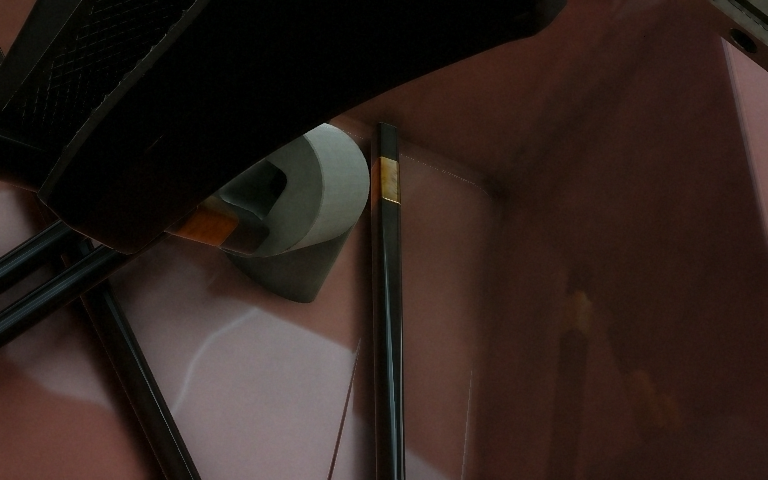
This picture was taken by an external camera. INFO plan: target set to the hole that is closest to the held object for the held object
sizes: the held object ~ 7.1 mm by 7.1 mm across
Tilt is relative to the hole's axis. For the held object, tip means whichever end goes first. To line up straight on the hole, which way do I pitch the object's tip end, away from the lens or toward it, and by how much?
Away from the lens, 1.5°
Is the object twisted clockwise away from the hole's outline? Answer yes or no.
Yes
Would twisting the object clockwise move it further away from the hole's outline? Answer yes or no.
Yes
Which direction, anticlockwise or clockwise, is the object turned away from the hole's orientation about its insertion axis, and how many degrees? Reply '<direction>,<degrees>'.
clockwise,6.3
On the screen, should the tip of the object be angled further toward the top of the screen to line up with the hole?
Yes
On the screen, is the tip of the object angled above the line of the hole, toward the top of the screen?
No
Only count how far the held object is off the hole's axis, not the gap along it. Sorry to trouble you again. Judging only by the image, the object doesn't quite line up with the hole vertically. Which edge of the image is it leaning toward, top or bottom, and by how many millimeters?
Bottom, 9.3 mm
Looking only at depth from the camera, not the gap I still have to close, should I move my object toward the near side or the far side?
Toward the near side.
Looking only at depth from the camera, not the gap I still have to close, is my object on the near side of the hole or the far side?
It's on the far side.
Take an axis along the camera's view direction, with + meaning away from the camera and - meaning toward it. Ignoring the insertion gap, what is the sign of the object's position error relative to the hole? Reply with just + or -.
+
